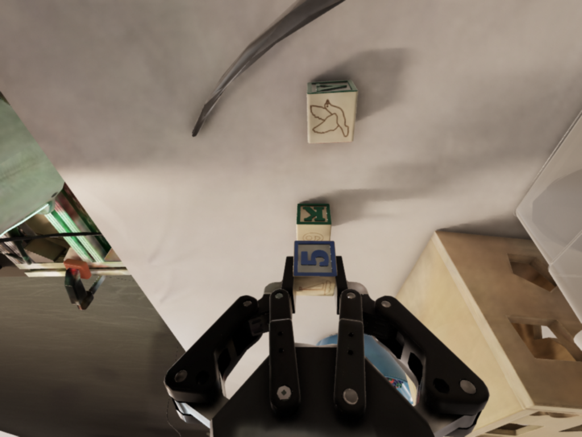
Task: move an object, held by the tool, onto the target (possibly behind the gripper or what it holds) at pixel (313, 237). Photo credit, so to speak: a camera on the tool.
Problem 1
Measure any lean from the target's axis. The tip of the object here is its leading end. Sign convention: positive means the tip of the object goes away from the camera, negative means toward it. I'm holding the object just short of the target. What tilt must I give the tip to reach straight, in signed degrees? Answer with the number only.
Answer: 10

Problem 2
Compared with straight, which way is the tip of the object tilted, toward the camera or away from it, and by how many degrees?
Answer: Toward the camera, 10°

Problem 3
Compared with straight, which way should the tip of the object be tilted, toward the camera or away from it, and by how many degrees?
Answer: Away from the camera, 10°

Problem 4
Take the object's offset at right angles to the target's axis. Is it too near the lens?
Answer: Yes

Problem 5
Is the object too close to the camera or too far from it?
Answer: Too close

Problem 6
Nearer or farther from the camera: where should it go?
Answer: farther
